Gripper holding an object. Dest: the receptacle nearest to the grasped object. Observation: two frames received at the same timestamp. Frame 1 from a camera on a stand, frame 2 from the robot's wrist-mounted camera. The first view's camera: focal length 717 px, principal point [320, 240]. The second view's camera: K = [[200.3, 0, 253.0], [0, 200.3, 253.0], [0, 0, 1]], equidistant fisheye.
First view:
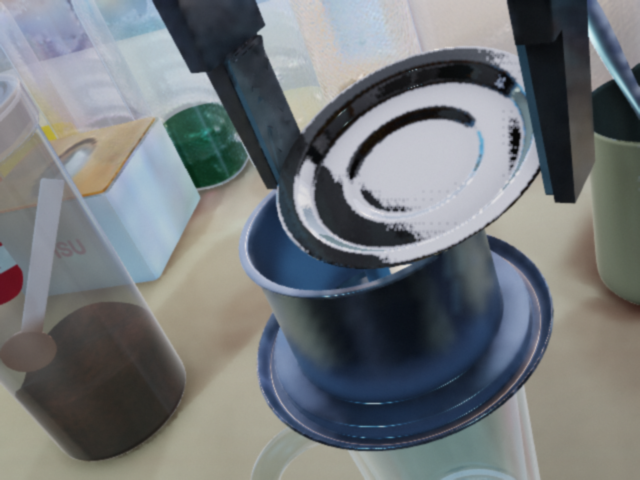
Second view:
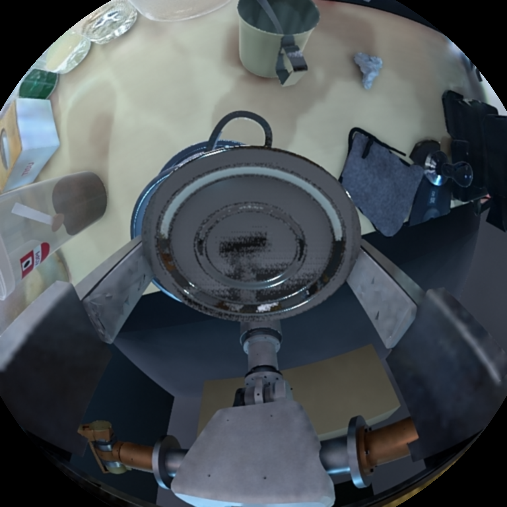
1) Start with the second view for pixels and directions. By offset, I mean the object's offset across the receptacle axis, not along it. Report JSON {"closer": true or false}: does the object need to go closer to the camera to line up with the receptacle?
{"closer": false}
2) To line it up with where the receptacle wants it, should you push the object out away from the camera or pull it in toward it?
Push out
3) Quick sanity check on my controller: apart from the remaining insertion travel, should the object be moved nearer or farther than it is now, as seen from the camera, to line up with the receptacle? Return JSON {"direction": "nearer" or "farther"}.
{"direction": "farther"}
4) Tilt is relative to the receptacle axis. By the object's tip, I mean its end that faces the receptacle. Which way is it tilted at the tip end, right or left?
left
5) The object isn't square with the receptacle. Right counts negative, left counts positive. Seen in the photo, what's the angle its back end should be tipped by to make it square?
2°
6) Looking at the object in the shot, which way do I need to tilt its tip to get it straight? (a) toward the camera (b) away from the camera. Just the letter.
b
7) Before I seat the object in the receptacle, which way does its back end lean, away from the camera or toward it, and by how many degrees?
Away from the camera, by 13 degrees.
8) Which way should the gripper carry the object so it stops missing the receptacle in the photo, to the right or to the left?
It should carry it to the left.
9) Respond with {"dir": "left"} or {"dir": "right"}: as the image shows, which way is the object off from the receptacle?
{"dir": "right"}
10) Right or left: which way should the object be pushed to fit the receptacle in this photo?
It should be pushed to the left.
